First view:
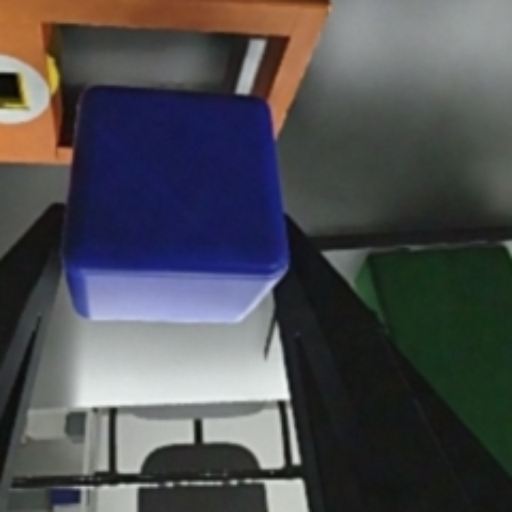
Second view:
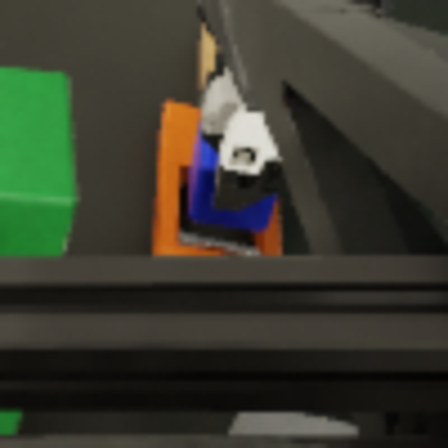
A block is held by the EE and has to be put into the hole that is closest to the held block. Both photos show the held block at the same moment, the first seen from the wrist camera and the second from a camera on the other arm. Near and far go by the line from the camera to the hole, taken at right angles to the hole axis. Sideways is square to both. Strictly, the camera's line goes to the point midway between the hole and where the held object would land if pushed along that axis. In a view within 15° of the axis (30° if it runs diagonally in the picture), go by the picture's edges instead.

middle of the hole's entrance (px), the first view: (159, 98)
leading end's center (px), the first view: (169, 132)
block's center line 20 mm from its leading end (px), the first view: (169, 208)
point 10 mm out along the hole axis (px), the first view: (159, 128)
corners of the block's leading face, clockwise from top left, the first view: (84, 78), (269, 90), (233, 174), (90, 167)
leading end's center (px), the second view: (226, 200)
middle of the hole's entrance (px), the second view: (220, 211)
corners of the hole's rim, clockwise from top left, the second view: (180, 163), (260, 181), (264, 262), (176, 243)
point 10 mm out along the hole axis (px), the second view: (225, 198)
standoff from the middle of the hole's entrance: 11 mm
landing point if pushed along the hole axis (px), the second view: (221, 214)
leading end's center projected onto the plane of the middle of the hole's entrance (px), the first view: (168, 98)

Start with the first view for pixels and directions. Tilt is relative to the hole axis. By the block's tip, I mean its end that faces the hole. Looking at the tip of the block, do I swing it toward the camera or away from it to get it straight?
Away

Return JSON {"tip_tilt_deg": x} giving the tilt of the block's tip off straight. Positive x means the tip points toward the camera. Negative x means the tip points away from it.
{"tip_tilt_deg": 5}

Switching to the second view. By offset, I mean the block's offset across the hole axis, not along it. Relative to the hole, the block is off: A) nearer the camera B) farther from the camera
A

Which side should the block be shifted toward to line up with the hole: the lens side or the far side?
the far side
